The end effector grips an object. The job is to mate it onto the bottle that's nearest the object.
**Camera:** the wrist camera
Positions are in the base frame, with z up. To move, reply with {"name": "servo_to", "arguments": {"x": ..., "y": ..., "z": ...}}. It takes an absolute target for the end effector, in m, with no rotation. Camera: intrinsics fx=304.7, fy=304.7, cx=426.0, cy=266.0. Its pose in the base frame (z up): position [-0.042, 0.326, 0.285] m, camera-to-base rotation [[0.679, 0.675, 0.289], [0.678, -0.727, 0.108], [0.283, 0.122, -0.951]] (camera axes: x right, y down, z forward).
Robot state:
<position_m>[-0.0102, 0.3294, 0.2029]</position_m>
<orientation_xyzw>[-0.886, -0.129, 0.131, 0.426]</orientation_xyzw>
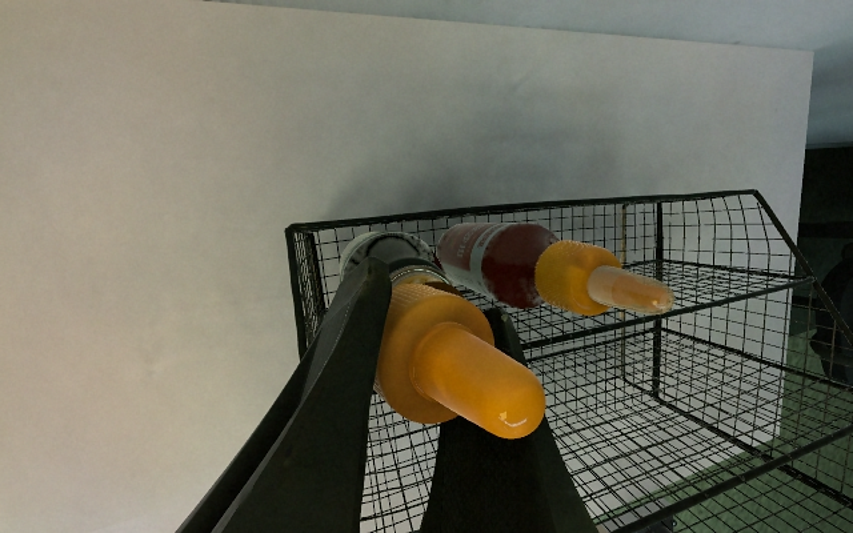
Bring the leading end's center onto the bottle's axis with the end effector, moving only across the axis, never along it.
{"name": "servo_to", "arguments": {"x": -0.0046, "y": 0.3378, "z": 0.2029}}
